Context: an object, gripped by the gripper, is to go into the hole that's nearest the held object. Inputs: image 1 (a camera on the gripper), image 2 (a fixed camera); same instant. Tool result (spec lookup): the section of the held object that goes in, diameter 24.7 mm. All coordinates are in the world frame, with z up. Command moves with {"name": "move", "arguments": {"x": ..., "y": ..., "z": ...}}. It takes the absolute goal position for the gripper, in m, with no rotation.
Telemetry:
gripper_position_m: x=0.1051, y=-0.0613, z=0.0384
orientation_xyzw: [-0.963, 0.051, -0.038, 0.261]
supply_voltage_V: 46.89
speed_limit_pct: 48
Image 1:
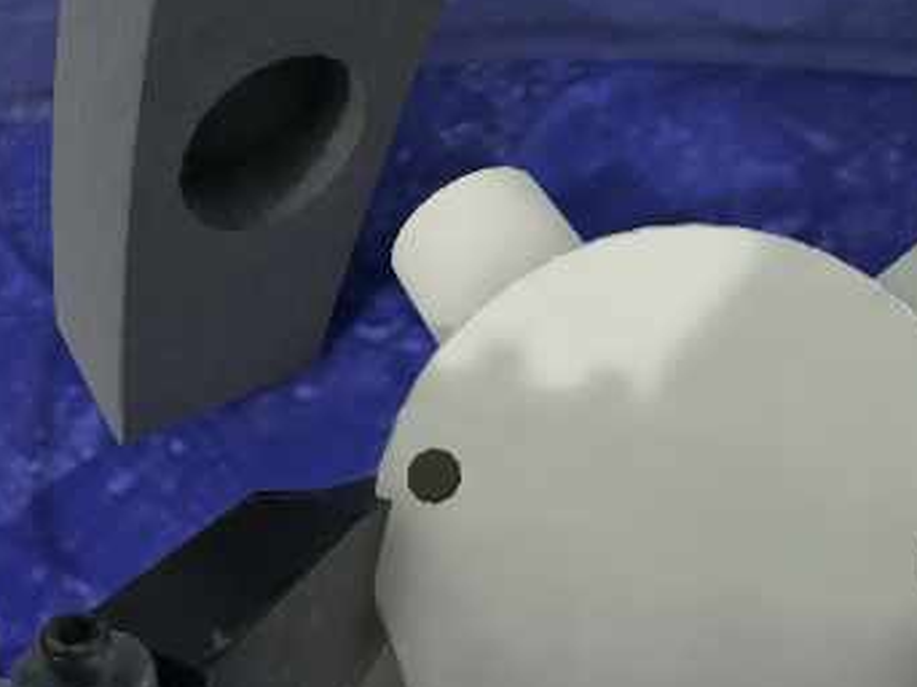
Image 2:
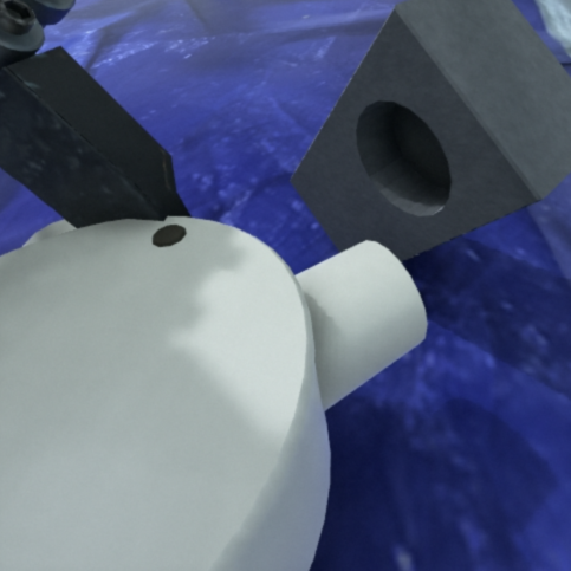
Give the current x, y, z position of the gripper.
x=0.1051, y=-0.0613, z=0.0384

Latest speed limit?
48%

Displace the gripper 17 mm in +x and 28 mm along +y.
{"name": "move", "arguments": {"x": 0.1221, "y": -0.0333, "z": 0.0384}}
